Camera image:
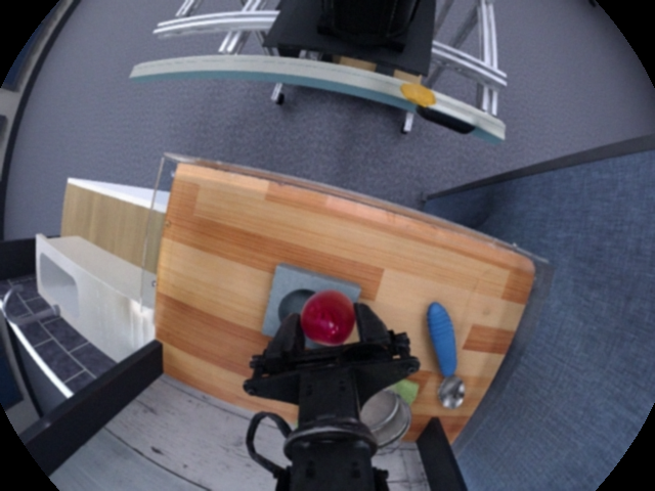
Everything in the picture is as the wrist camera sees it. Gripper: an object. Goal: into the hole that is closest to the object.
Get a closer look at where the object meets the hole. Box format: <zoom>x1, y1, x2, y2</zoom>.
<zoom>240, 220, 430, 410</zoom>
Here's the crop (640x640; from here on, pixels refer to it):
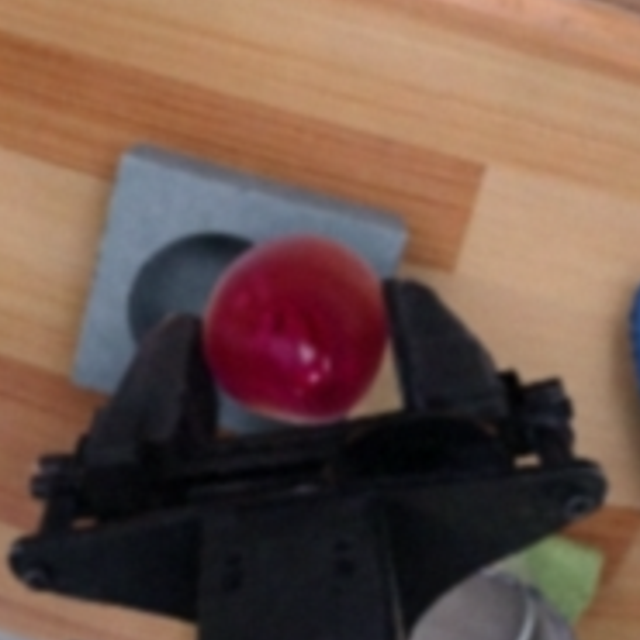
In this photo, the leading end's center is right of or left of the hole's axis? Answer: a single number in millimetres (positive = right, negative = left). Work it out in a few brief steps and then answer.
Leading end at [298, 319], hole at [213, 316]
Gap along the axis ≈ 5.5 mm
Pushed straight in, it lands at [299, 311]
Its miss has a component of 82.4 px right
Scale that way ≈ 4.12 px/mm
Offset = 82.4 / 4.12 = 20.0 mm
=> 20.0
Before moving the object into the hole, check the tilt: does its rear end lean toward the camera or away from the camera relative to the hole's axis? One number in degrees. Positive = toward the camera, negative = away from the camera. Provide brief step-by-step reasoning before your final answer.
If it were straight, the object would be seen about 21° from end-on
It's seen about 15° from end-on
Its rear end leans 21 - 15 = 6° toward the camera, so its leading end points away from the camera
=> 6
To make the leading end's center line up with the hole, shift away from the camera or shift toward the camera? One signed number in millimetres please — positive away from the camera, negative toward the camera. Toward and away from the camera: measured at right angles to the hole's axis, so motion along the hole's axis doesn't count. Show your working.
Leading end at [298, 319], hole at [213, 316]
Gap along the axis ≈ 5.5 mm
Pushed straight in, it lands at [299, 311]
Its miss has a component of 25.1 px toward the camera
Scale that way ≈ 3.77 px/mm
Offset = 25.1 / 3.77 = 6.7 mm
=> 6.7
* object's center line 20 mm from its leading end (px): [295, 344]
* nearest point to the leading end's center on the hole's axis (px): [210, 324]
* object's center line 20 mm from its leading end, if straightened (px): [294, 352]
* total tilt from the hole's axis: 6°
